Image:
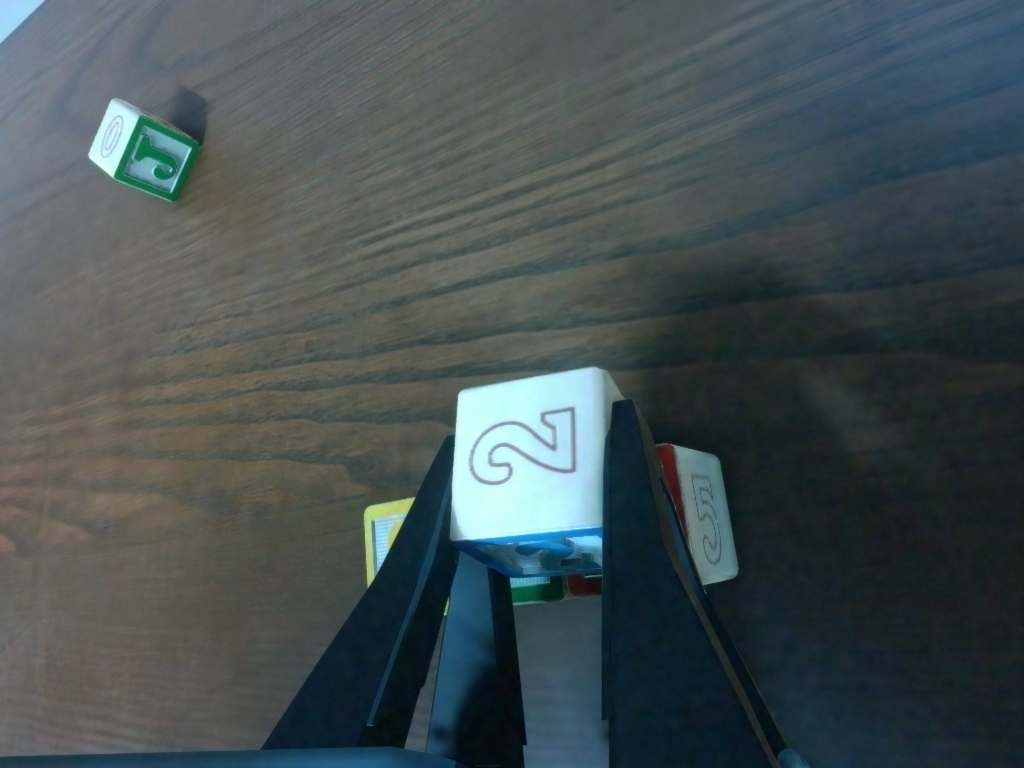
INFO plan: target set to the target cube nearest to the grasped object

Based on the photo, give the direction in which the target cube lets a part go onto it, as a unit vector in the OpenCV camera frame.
[0.55, 0.16, 0.82]
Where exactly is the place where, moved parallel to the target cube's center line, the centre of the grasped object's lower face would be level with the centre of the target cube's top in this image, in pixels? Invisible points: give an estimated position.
(598, 504)
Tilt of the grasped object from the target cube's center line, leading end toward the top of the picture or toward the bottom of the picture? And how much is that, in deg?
17 deg down
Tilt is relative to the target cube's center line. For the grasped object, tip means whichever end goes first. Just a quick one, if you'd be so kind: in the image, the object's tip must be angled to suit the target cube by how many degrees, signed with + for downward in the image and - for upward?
-17°
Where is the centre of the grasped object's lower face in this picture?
(577, 503)
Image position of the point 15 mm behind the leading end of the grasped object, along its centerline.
(553, 479)
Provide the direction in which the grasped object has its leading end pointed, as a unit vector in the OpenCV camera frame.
[0.38, 0.44, 0.81]
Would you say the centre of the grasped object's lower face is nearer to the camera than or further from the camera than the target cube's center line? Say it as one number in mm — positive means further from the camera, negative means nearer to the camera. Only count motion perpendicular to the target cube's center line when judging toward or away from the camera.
5.1
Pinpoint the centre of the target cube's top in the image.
(619, 521)
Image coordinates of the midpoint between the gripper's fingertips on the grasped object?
(547, 427)
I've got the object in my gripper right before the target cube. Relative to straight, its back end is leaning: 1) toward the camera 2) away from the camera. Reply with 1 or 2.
1
